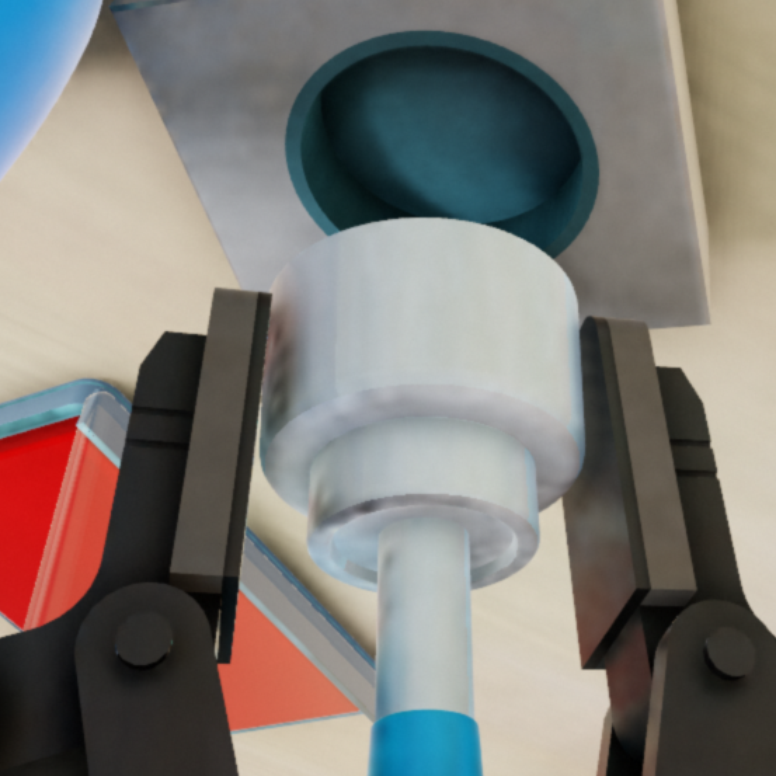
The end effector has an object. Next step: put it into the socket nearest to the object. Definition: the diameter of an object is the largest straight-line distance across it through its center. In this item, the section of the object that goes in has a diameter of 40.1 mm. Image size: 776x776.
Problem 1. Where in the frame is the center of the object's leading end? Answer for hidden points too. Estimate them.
[422, 316]
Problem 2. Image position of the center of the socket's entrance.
[440, 169]
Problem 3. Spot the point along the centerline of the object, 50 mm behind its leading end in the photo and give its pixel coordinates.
[427, 710]
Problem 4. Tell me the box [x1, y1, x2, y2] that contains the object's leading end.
[265, 215, 576, 399]
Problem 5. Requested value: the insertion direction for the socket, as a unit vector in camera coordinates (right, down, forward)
[0.12, -0.64, 0.76]
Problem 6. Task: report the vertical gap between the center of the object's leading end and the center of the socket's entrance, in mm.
27.6 mm
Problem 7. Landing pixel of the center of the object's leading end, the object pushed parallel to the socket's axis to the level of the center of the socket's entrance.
[452, 187]
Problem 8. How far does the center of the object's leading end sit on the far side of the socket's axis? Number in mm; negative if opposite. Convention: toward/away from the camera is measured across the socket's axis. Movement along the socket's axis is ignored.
2.6
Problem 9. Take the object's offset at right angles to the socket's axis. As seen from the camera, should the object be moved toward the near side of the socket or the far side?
near
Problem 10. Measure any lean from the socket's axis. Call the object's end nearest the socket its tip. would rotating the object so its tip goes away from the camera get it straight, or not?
yes
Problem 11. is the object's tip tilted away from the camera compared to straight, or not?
no
